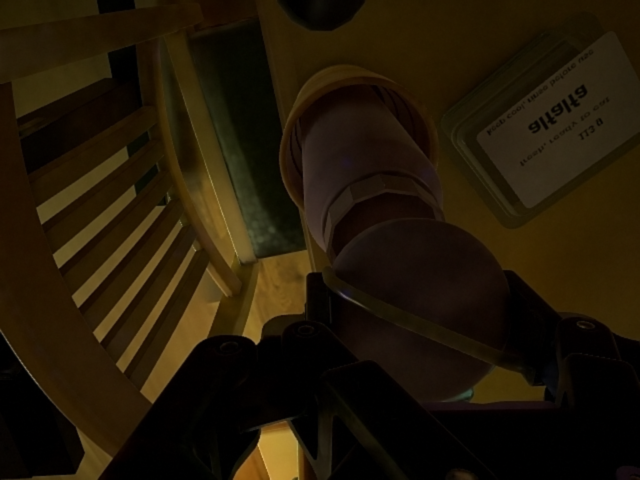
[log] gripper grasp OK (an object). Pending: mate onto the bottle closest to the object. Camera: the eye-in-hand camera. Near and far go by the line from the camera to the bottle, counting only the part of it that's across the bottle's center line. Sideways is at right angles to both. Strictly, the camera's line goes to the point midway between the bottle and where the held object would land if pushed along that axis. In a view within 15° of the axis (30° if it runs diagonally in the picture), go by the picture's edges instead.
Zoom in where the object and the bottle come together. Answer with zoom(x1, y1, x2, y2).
zoom(240, 120, 600, 480)
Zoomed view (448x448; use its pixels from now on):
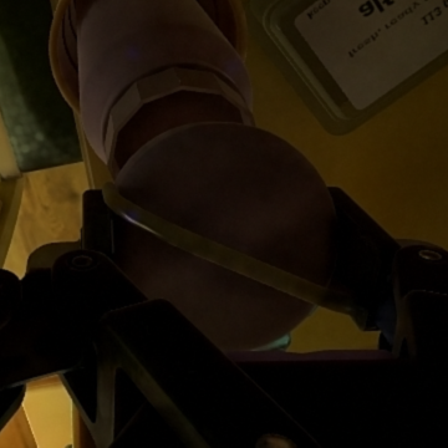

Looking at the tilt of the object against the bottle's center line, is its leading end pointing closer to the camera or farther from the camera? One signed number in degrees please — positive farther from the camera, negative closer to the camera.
+23.6

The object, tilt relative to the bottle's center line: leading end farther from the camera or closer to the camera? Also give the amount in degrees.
23.6° farther

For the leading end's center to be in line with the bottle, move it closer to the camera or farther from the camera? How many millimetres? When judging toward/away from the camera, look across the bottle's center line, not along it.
1 mm farther

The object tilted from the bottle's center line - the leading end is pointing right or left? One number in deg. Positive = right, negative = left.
-7.8

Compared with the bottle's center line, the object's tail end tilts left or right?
Right

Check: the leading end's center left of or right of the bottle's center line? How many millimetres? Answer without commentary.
0 mm

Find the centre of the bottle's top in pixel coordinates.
(184, 157)

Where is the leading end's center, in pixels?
(208, 227)

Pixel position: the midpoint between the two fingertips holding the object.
(205, 212)

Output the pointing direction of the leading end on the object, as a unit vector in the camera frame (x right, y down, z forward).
[-0.03, -0.06, 1.00]

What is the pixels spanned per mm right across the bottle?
2.9

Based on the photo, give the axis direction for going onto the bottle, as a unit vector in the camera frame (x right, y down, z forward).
[-0.05, -0.47, 0.88]

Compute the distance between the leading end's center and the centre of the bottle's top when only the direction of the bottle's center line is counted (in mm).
41

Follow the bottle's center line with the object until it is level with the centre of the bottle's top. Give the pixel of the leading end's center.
(183, 156)

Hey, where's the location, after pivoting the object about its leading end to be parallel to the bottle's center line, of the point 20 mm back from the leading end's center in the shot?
(226, 275)
